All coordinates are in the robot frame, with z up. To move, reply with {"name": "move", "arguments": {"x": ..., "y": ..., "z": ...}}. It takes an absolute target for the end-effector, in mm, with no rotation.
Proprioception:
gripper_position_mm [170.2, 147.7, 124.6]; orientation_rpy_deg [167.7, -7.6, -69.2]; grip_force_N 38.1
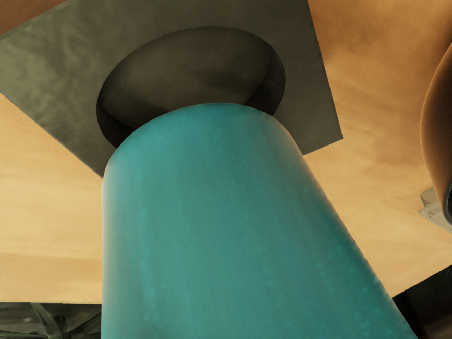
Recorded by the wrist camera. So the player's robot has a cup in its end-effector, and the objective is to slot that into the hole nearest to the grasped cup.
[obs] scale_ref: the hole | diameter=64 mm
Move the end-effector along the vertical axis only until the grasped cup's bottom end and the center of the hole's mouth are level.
{"name": "move", "arguments": {"x": 170.2, "y": 147.7, "z": 105.8}}
